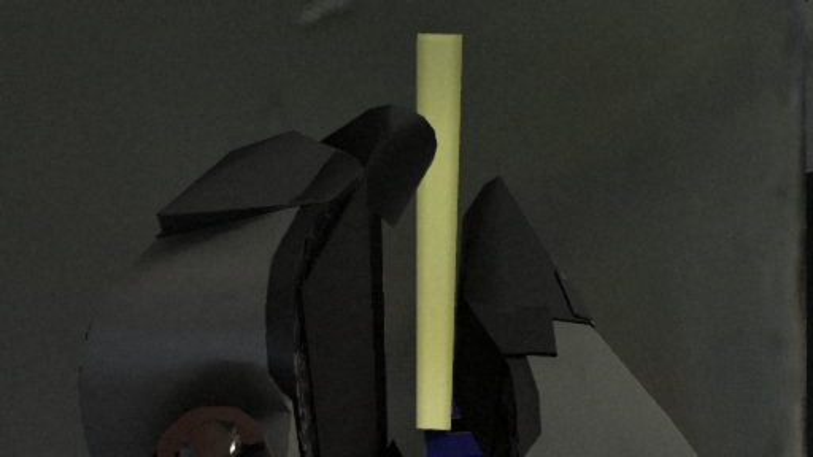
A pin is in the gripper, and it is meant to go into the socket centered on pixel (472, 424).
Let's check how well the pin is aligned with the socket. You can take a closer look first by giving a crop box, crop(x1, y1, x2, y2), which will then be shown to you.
crop(300, 177, 580, 457)
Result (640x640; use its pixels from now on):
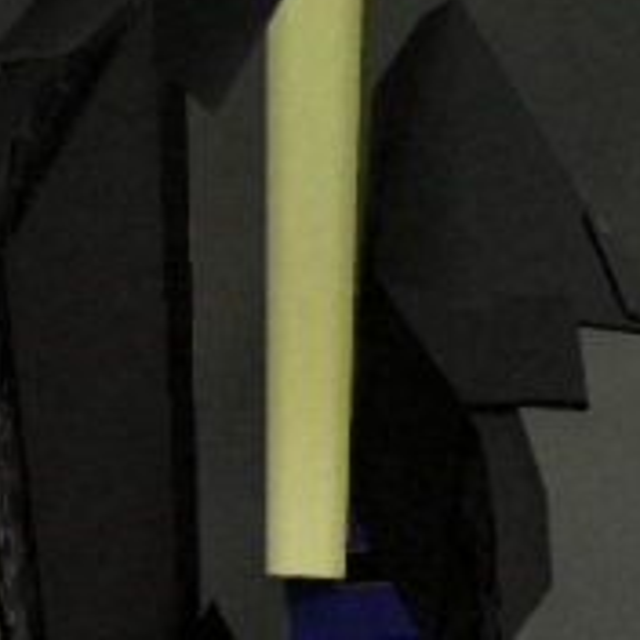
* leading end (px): (306, 565)
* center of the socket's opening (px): (395, 565)
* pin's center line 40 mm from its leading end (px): (313, 94)
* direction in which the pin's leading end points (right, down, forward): [0.01, 0.82, 0.57]
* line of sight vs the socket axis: 56°
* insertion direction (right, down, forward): [0.05, 0.93, 0.37]
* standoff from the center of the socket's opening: 1 mm
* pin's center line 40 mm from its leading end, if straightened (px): (279, 28)
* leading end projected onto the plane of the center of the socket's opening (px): (307, 579)
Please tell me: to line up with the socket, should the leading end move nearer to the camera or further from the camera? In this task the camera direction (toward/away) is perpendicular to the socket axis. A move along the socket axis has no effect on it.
further
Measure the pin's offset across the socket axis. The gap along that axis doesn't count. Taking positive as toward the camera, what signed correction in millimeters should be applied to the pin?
-1 mm
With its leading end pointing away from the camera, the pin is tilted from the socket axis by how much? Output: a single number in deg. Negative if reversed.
+13
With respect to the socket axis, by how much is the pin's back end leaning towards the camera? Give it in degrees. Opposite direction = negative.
+13
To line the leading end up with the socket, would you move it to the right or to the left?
right
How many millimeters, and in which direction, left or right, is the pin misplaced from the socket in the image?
6 mm, left
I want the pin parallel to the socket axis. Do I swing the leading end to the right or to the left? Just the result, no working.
right
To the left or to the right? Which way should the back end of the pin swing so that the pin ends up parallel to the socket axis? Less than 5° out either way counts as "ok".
ok
